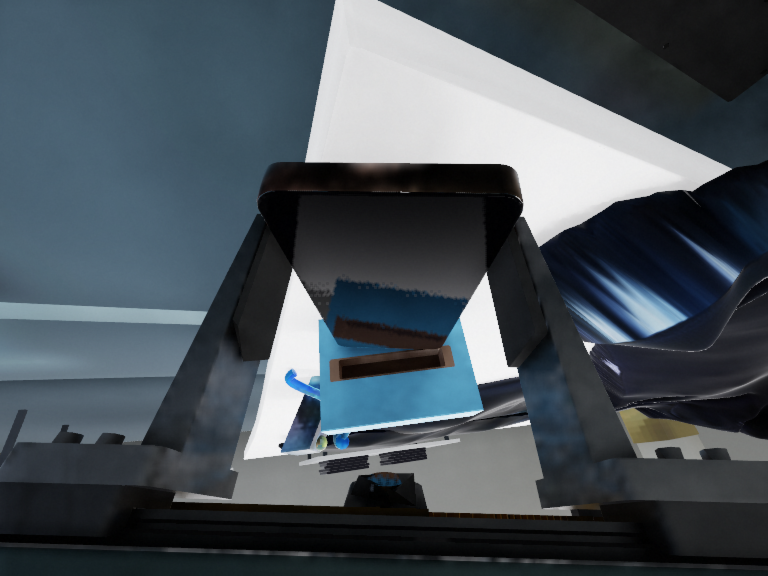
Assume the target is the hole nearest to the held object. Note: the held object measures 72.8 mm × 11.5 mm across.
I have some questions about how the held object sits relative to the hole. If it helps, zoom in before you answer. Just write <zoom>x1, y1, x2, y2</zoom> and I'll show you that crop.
<zoom>260, 0, 710, 450</zoom>
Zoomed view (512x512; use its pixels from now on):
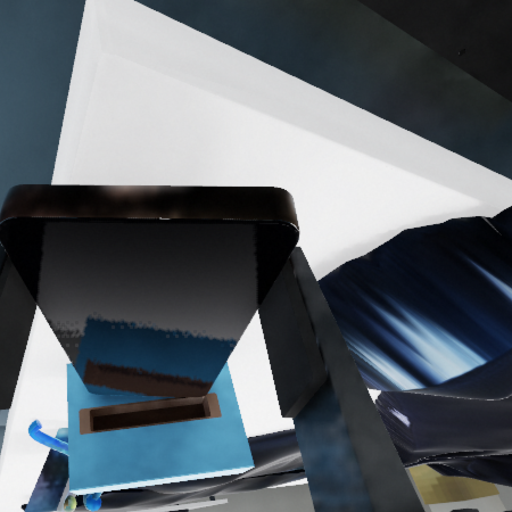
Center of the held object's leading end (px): (147, 387)
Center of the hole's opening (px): (149, 413)
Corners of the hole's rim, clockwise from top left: (89, 409), (206, 395), (211, 416), (90, 431)
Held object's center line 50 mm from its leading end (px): (147, 360)
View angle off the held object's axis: 15°
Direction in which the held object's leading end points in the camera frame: [0.02, 0.42, 0.91]
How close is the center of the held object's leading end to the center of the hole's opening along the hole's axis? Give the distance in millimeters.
Unclear at this size: about 0 to 9 mm. A closer look would settle it.
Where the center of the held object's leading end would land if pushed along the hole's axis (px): (147, 389)
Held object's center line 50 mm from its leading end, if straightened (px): (148, 354)
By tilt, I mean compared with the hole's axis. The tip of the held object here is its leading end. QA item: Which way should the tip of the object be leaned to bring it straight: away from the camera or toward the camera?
The tip should be leaned 4° toward the camera.
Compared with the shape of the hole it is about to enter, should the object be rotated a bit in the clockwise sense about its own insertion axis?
No
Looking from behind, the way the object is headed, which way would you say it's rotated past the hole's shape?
Clockwise.
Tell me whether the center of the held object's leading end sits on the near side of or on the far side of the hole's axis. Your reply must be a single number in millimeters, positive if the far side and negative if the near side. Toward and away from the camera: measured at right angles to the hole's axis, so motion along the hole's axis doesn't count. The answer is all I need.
15.1
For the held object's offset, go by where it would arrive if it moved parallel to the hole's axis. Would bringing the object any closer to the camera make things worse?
No
